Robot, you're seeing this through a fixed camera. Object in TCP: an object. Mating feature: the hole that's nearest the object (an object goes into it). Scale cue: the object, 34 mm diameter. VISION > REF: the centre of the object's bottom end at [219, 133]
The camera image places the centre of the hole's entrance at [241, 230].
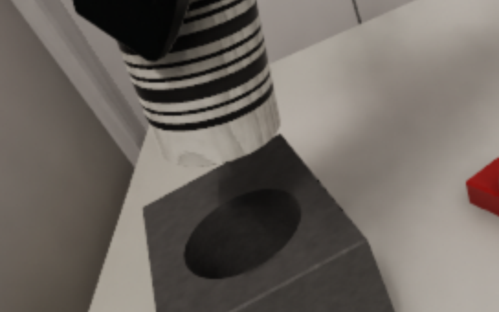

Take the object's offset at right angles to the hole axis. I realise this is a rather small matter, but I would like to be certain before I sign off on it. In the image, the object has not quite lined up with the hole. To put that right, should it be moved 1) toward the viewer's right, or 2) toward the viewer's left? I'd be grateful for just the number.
2
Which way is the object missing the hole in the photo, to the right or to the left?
It's missing it to the right.
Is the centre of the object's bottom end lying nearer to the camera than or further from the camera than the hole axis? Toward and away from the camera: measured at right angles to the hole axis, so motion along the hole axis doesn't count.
further
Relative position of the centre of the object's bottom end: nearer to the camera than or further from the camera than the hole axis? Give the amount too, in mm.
further, 5.1 mm
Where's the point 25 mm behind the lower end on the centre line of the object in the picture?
[192, 40]
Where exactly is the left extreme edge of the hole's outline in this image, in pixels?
[184, 262]
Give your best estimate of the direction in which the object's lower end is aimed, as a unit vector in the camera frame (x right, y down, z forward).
[0.19, 0.75, 0.63]
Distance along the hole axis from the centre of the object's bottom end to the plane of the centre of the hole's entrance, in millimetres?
27.7 mm
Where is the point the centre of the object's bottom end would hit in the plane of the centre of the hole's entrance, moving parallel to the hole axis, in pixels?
[260, 209]
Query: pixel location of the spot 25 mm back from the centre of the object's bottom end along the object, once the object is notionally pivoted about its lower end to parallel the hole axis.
[173, 47]
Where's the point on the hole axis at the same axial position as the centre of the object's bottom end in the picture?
[196, 155]
